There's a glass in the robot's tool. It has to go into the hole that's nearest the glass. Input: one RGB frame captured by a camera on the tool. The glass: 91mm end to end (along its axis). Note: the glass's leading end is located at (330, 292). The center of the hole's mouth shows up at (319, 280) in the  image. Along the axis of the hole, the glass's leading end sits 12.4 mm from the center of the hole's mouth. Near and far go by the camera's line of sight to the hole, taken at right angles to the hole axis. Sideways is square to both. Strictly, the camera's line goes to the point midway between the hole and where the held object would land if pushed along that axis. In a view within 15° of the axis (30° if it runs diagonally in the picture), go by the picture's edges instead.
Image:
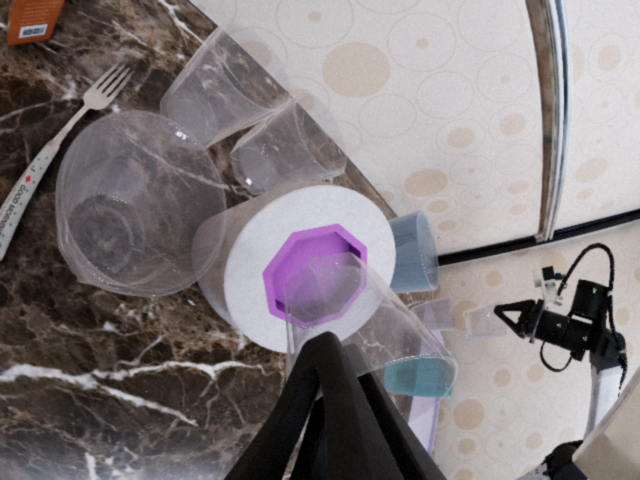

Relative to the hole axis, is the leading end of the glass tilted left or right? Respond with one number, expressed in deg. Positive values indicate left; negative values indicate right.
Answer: -13
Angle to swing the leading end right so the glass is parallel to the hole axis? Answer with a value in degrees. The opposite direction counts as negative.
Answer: -13
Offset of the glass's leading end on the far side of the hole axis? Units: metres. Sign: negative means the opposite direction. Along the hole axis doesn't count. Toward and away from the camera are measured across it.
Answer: 0.0050
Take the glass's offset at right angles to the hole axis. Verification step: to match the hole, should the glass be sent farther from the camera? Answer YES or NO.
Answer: NO
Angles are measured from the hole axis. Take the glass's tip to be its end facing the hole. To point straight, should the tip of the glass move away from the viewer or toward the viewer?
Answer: away
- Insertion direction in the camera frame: [-0.40, -0.32, 0.86]
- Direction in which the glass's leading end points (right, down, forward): [-0.23, -0.48, 0.85]
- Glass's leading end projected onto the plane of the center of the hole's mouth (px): (323, 284)
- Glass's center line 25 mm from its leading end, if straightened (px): (348, 311)
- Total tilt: 13 degrees
